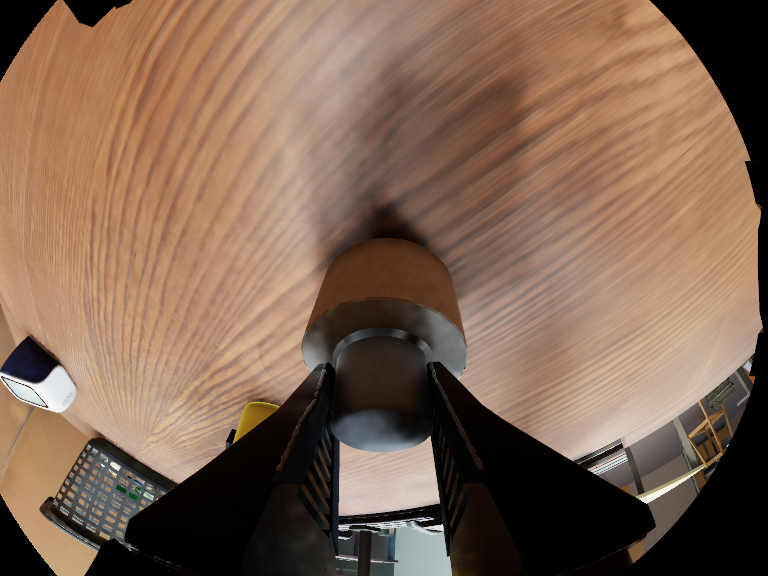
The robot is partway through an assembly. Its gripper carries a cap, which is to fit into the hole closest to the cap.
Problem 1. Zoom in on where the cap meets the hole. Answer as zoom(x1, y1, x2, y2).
zoom(270, 280, 450, 460)
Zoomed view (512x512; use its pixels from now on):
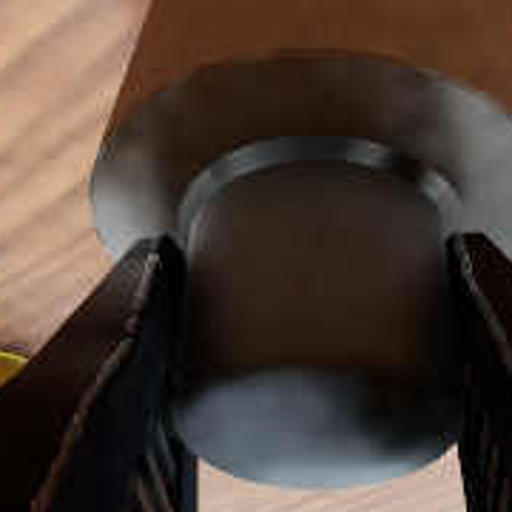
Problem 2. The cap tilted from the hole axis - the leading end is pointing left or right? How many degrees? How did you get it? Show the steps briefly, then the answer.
Leading end at [319, 250]
20 mm back along its center line: [319, 388]
If it were straight, that would be at [309, 389]
The difference has a component of 10.4 px right
At about 9.19 px/mm, that's 10.4 / 9.19 = 1.1 mm
Its tail end leans asin(1.1 / 20) = 3° that way, so its leading end points left
=> left, 3°
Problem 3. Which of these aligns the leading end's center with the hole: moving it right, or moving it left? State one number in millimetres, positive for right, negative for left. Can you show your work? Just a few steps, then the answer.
Leading end at [319, 250], hole at [323, 240]
Gap along the axis ≈ 1.9 mm
Pushed straight in, it lands at [320, 238]
Its miss has a component of 3.3 px left
Scale that way ≈ 7.96 px/mm
Offset = 3.3 / 7.96 = 0.4 mm
=> 0.4
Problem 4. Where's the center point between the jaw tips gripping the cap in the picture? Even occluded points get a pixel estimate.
[319, 280]
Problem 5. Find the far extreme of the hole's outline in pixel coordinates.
[317, 320]
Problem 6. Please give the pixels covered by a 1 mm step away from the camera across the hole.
5.0
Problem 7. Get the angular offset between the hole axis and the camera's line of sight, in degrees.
51°
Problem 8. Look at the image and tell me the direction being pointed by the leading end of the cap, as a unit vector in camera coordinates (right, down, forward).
[0.00, -0.58, 0.81]
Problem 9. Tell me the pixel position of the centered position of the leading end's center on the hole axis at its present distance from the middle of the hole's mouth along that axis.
[322, 251]
